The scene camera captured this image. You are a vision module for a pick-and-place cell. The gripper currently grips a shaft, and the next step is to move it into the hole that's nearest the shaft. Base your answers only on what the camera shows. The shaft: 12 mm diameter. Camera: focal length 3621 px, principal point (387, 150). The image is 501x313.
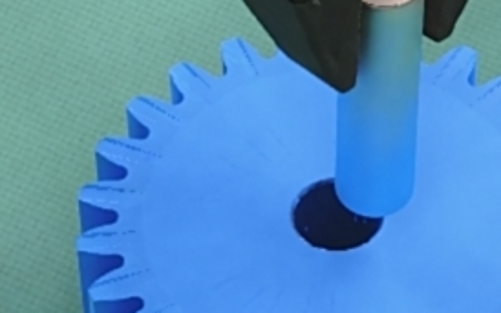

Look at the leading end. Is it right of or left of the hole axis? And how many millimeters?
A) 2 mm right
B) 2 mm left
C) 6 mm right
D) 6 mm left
C
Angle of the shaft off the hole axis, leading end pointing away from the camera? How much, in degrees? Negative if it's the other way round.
3
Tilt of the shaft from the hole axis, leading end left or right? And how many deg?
left, 1 degree
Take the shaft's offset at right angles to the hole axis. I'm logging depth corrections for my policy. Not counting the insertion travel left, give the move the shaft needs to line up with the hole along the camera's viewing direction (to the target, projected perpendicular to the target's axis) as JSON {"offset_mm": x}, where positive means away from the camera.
{"offset_mm": 4}
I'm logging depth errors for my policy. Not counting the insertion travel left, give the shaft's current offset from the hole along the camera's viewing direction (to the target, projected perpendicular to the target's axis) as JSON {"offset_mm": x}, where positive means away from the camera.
{"offset_mm": -4}
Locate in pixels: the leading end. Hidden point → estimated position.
(374, 186)
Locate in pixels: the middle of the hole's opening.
(337, 214)
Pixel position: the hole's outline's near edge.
(337, 249)
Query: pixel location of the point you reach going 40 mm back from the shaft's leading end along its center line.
(380, 20)
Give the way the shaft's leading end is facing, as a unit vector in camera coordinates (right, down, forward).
[-0.03, 0.60, 0.80]
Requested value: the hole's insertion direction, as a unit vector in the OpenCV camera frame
[0.00, 0.64, 0.77]
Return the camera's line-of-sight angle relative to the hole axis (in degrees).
39 degrees
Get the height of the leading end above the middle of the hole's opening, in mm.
11 mm
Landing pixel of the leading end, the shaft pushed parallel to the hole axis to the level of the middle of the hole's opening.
(374, 231)
